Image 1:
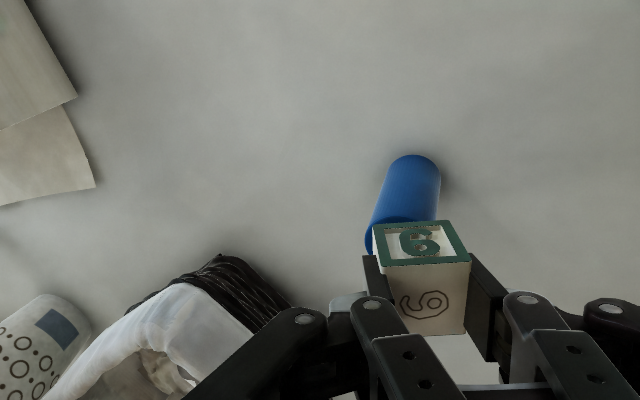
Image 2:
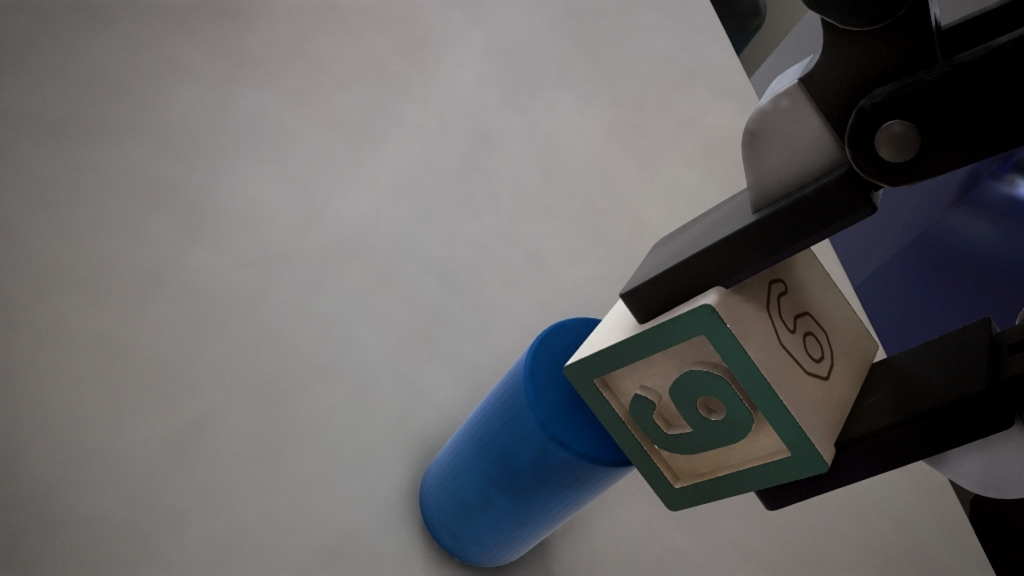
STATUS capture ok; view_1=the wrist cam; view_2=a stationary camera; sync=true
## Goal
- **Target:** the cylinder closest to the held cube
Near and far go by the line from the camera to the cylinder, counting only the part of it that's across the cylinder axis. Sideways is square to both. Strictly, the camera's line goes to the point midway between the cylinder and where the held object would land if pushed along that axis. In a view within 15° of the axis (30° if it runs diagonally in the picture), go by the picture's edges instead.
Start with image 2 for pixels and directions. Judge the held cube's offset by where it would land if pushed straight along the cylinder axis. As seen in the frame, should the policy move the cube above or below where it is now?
Above
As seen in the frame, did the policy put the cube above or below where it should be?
Below
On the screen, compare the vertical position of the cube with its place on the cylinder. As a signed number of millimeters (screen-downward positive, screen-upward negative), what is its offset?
+5.6 mm
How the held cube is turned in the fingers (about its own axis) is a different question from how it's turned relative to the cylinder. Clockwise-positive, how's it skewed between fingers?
-2°
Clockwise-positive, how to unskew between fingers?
+2°
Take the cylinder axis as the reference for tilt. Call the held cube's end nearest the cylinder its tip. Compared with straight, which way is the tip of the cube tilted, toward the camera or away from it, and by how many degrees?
Toward the camera, 9°
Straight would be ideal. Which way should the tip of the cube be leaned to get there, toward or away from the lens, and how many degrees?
Away from the lens, 9°
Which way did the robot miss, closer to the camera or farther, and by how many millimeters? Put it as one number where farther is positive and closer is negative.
+2.1 mm
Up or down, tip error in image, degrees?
Up 15°
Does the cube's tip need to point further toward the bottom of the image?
Yes
